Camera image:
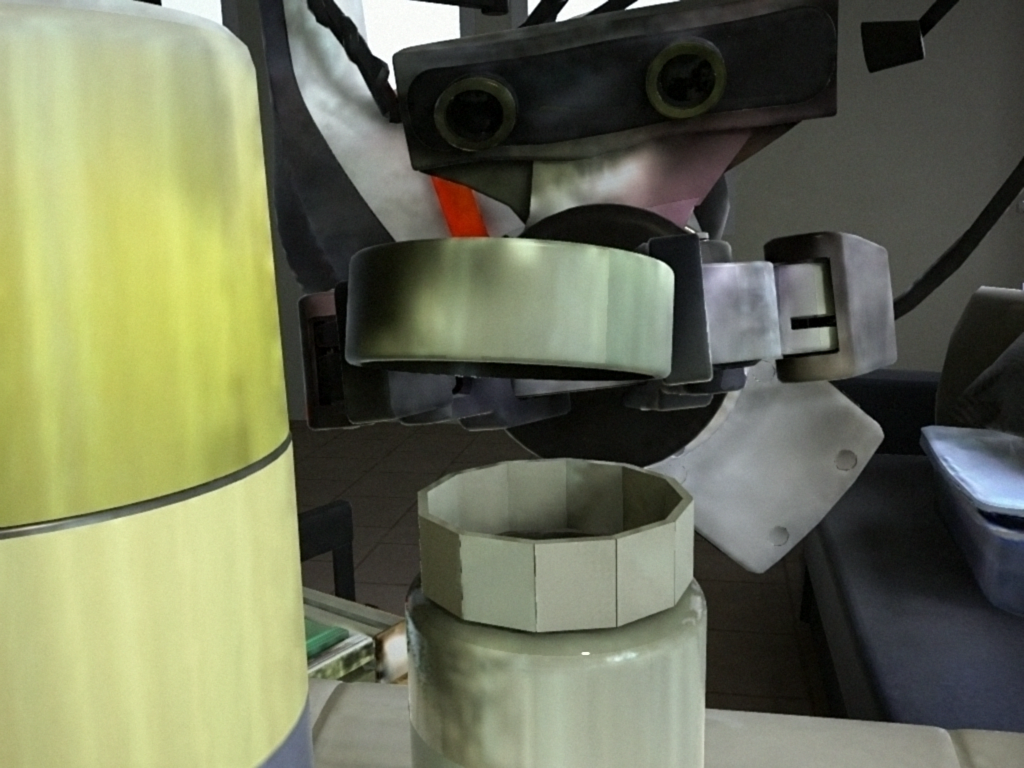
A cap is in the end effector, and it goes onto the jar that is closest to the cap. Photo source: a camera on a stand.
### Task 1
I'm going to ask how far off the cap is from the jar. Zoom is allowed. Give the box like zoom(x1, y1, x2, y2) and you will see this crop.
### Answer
zoom(170, 40, 790, 660)
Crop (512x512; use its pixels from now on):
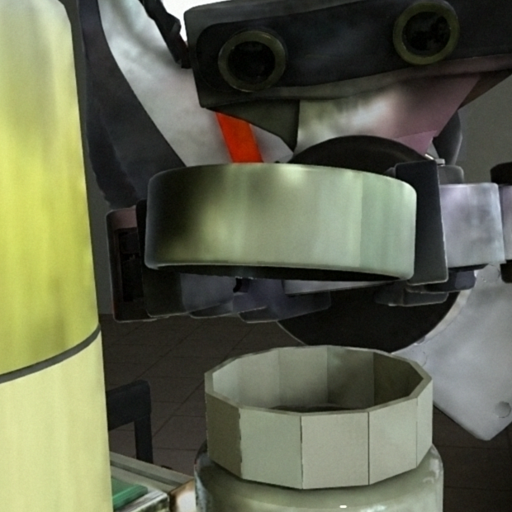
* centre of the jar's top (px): (315, 375)
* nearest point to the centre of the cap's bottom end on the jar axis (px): (313, 273)
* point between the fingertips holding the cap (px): (286, 240)
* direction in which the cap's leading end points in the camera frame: [-0.05, 1.00, -0.04]
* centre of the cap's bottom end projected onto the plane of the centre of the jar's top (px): (281, 376)
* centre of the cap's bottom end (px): (278, 273)

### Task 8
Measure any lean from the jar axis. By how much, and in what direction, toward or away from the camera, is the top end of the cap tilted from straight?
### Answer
14° away from the camera

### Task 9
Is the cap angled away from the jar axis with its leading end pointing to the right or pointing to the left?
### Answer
left

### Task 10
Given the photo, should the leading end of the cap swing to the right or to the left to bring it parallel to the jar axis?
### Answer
right
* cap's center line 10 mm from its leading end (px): (281, 213)
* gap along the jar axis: 17.6 mm
